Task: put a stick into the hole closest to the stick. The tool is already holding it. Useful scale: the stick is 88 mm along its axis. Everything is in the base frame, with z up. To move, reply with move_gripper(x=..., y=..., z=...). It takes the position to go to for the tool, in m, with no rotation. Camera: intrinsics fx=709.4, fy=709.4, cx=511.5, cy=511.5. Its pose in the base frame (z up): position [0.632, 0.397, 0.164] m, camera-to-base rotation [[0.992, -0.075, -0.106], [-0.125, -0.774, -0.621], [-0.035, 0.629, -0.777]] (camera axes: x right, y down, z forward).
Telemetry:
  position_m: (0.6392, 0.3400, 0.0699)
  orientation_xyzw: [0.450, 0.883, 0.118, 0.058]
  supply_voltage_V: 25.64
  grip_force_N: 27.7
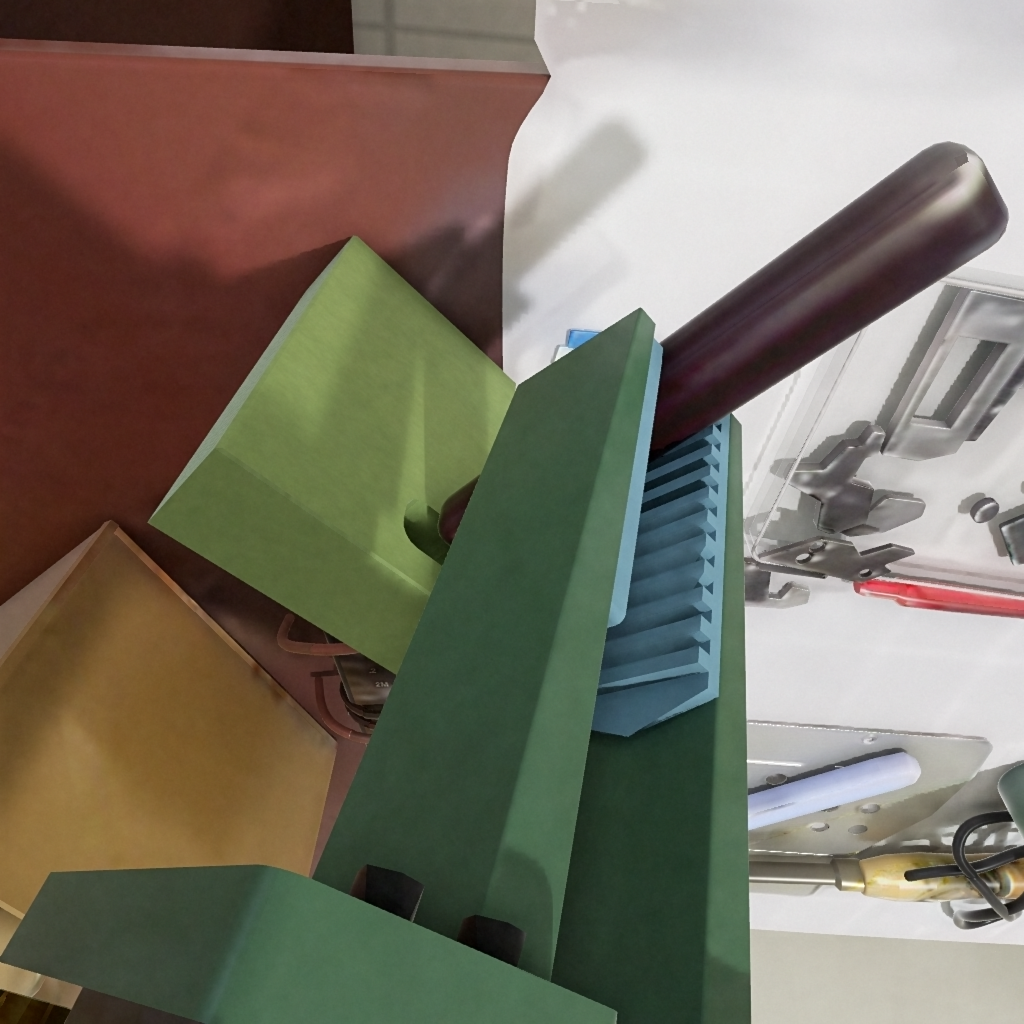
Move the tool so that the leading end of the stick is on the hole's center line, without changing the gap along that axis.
move_gripper(x=0.6368, y=0.3432, z=0.0718)
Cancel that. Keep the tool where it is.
move_gripper(x=0.6392, y=0.3400, z=0.0699)
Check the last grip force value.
27.7 N
